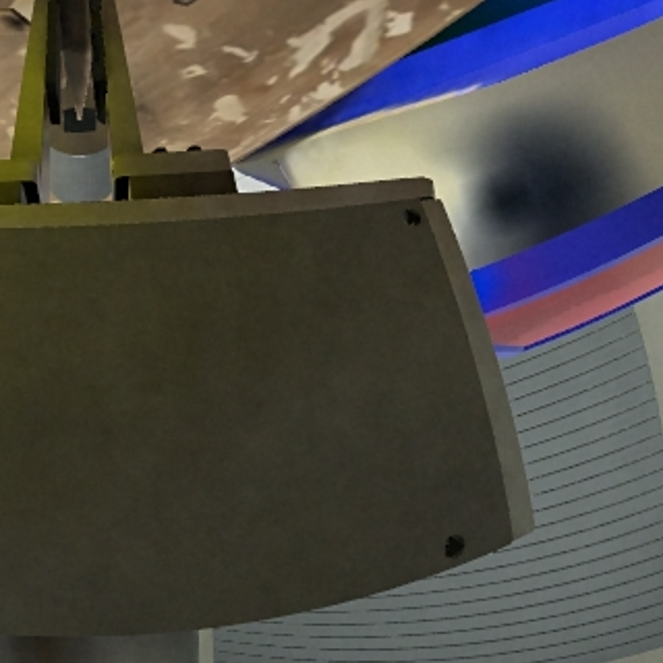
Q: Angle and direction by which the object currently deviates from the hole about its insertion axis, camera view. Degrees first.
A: 11.9° clockwise

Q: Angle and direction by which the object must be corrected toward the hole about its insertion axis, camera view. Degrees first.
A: 11.9° counterclockwise

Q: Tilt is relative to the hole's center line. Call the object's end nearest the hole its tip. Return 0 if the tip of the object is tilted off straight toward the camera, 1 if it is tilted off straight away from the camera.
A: 0

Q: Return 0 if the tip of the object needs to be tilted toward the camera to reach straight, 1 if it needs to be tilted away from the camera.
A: 1

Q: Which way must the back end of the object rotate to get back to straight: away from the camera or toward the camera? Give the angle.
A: Toward the camera, 8.9°

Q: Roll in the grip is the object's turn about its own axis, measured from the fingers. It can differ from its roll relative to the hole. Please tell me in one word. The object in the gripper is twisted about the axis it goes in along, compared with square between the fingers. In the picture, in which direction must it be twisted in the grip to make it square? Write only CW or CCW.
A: CCW
